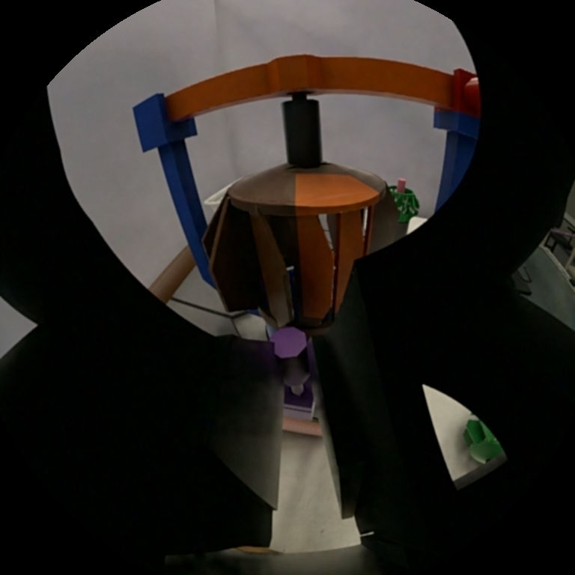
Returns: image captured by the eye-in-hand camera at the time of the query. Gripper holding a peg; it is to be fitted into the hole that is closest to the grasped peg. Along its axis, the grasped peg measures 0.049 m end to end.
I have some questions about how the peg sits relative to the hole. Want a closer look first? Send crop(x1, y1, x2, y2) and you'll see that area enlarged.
crop(240, 340, 340, 440)
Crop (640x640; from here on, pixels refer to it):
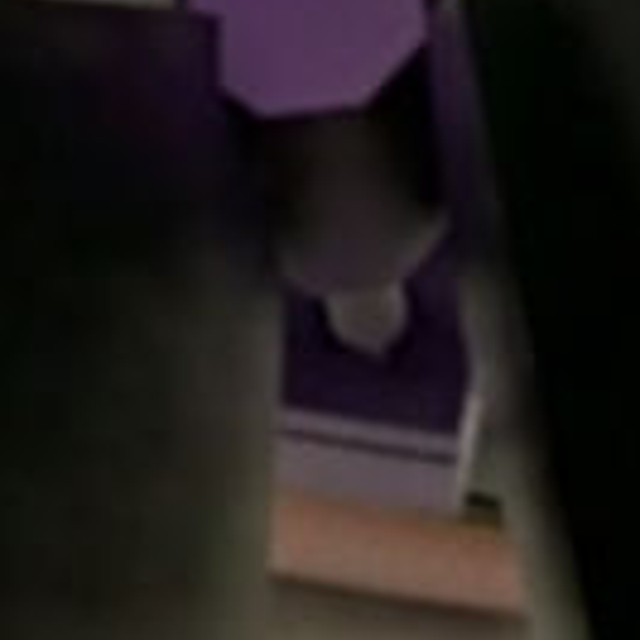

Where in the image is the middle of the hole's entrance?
(368, 316)

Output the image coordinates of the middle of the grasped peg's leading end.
(372, 334)

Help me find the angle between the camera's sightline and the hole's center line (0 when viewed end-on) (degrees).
20 degrees

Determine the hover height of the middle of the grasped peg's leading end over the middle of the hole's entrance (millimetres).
1.7 mm

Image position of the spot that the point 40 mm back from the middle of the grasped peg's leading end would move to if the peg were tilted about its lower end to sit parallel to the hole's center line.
(339, 123)

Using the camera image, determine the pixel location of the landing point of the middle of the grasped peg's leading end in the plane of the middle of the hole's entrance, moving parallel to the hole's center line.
(373, 340)

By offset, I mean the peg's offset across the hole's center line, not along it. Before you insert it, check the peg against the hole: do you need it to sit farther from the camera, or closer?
Farther

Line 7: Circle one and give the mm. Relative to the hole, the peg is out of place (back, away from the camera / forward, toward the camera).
Forward, toward the camera, 2.4 mm

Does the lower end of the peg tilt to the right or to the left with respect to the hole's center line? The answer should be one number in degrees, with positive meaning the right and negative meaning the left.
1

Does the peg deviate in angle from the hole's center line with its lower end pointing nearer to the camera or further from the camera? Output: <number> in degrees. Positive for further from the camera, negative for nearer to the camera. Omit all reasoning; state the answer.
-4

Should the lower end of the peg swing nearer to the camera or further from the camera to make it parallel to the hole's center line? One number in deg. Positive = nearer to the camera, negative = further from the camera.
-4

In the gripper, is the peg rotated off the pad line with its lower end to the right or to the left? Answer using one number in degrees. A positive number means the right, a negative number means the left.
0
